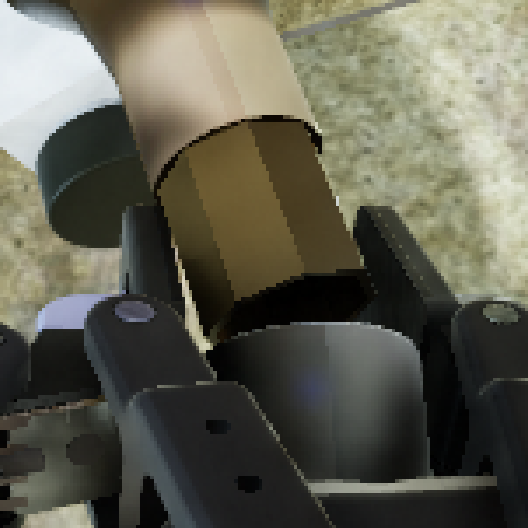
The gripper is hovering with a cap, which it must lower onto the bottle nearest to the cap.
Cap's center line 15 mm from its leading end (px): (311, 468)
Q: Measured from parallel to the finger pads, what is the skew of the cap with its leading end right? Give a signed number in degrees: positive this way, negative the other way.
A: 0.1
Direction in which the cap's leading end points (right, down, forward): [0.02, -0.86, 0.52]
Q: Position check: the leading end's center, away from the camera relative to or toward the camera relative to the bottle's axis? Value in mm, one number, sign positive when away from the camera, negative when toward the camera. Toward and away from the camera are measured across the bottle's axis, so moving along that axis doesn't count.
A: -3
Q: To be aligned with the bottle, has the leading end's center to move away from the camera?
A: Yes
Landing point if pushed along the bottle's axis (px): (286, 310)
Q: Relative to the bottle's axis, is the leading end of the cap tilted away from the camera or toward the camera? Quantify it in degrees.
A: Toward, 0.8 degrees
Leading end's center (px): (304, 360)
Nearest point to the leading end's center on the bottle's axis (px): (310, 366)
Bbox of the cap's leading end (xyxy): [190, 316, 418, 395]
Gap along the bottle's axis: 8 mm
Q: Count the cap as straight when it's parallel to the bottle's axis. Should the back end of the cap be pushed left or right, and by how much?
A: Right, 14.5°
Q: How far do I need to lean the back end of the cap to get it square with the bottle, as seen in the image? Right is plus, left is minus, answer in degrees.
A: 14.5°
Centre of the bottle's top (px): (293, 317)
